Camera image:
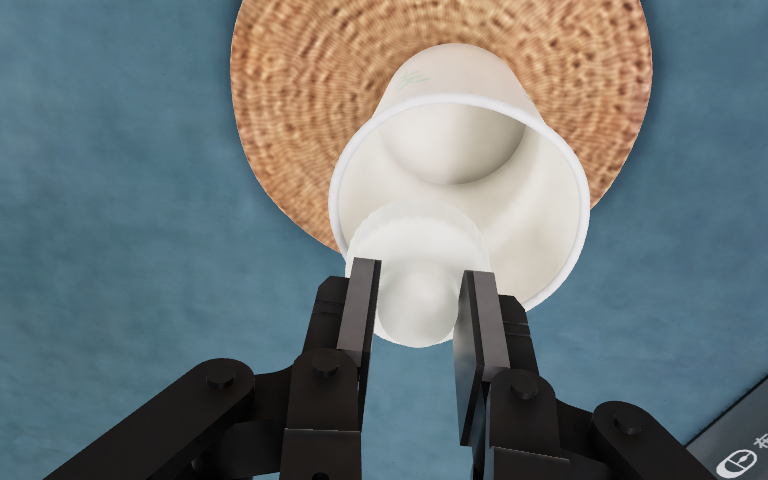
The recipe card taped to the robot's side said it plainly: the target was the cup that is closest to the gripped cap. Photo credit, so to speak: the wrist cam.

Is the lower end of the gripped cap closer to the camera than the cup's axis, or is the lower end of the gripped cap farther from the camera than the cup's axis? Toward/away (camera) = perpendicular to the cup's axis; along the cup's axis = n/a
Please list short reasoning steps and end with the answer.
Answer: Leading end at (417, 263), cup at (455, 222)
Gap along the axis ≈ 8.6 mm
Pushed straight in, it lands at (417, 247)
Its miss has a component of 24.4 px farther from the camera
Scale that way ≈ 3.09 px/mm
Offset = 24.4 / 3.09 = 7.9 mm
Answer: Farther
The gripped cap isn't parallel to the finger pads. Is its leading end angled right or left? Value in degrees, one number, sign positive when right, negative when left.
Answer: 0
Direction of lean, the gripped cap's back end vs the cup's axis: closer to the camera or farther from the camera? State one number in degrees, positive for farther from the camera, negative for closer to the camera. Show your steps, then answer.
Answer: If it were straight, the gripped cap would be seen about 32° from end-on
It's seen about 25° from end-on
Its back end leans 32 - 25 = 7° closer to the camera, so its leading end points farther from the camera
Answer: -7
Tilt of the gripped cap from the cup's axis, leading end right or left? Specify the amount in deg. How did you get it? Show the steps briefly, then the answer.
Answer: Leading end at (417, 263)
30 mm back along its center line: (417, 317)
If it were straight, that would be at (415, 330)
The difference has a component of 2.7 px right
At about 4.22 px/mm, that's 2.7 / 4.22 = 0.6 mm
Its back end leans asin(0.6 / 30) = 1° that way, so its leading end points left
Answer: 1 deg left
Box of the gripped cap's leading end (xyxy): [347, 197, 488, 324]
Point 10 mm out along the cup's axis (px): (457, 240)
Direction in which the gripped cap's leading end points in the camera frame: [0.04, -0.40, 0.92]
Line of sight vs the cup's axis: 29 deg
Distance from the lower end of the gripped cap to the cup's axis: 13.3 mm
